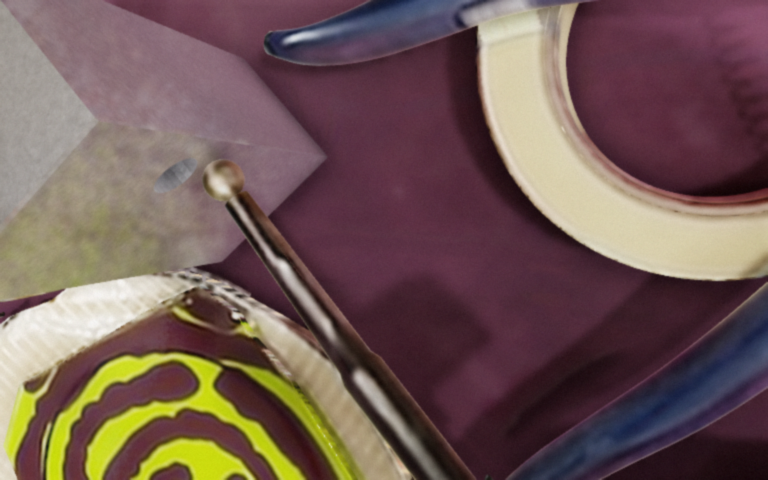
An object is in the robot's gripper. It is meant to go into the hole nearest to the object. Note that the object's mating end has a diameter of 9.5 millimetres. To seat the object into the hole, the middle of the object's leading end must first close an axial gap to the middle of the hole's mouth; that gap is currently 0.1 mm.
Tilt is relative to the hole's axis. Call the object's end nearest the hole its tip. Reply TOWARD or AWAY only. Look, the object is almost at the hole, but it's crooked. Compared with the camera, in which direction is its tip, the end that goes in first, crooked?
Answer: TOWARD

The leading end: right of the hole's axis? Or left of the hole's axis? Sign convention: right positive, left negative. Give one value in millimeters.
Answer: +7.7

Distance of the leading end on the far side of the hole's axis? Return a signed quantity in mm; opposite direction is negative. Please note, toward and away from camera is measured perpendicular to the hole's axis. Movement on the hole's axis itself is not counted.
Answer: +6.6

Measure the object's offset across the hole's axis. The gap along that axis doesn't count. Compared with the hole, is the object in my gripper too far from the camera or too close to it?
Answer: It's too far from the camera.

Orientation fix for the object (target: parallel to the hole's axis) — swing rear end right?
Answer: yes

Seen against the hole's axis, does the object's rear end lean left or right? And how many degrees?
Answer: 2° left

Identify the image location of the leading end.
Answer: [211, 163]

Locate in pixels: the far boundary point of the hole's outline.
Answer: [182, 183]

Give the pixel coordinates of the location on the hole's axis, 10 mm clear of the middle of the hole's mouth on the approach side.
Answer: [203, 210]

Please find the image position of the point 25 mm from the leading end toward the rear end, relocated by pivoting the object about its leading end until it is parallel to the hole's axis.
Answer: [279, 246]

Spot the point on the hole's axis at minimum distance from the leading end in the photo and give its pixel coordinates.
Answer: [176, 176]

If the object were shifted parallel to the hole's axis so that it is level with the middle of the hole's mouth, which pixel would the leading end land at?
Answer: [210, 163]
